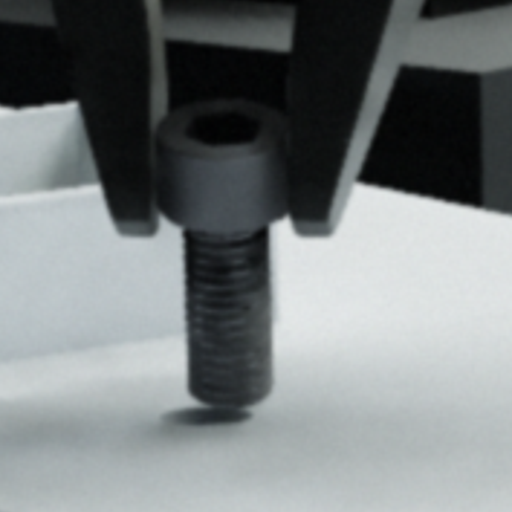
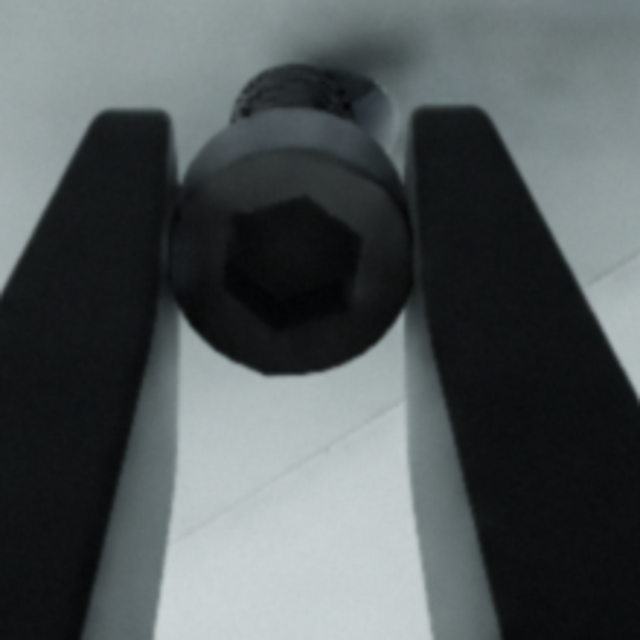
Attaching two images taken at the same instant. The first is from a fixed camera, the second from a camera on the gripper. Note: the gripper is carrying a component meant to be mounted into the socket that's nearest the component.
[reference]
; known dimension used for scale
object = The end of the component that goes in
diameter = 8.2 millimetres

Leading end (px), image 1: [230, 389]
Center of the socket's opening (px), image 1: [205, 415]
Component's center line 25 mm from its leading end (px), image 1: [223, 156]
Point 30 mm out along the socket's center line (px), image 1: [198, 105]
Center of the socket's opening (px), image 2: [332, 126]
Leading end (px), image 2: [293, 121]
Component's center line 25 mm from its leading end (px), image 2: [291, 245]
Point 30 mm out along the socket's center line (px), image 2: [350, 425]
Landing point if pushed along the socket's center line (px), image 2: [292, 98]
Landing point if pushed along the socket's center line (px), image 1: [231, 420]
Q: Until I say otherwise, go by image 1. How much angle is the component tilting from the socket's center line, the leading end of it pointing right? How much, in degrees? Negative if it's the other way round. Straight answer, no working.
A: 1
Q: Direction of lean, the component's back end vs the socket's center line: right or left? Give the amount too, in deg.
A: Left, 1 degree
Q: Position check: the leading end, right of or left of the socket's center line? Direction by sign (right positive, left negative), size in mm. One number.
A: 2.5
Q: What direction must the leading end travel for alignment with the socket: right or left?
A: Left
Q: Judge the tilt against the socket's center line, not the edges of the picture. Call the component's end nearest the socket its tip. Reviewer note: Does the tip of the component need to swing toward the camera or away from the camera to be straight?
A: The tip needs to swing 18° toward the camera.
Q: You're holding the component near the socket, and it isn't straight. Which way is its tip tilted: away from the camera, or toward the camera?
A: away
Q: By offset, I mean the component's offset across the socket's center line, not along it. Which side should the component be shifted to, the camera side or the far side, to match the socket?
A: The far side, 2.6 mm.
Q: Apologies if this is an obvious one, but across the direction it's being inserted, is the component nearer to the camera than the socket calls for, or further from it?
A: nearer
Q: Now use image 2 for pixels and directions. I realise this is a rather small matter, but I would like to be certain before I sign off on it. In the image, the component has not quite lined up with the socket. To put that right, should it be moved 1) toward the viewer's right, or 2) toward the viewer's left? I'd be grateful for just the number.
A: 1
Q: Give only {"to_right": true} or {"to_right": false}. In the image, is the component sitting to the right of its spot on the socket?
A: {"to_right": false}
